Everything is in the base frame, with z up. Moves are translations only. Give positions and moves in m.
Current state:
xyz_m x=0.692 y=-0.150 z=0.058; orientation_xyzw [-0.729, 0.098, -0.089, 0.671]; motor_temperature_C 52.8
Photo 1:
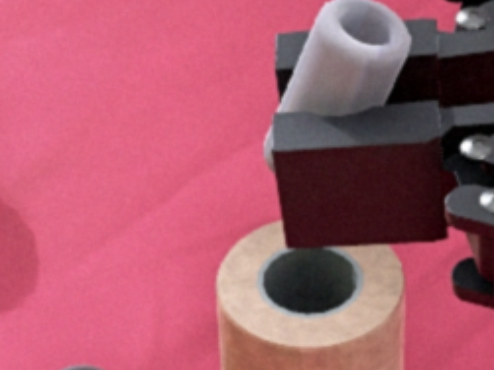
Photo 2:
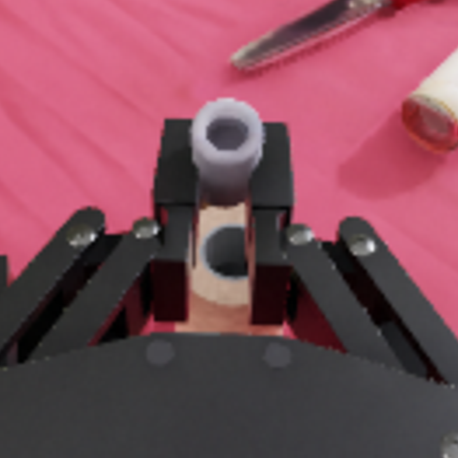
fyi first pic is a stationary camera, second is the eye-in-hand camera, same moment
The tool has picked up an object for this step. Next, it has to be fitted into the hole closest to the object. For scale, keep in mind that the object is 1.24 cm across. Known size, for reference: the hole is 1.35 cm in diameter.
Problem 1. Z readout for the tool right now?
0.058
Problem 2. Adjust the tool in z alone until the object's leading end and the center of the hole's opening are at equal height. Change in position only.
x=0.000 y=0.000 z=-0.024
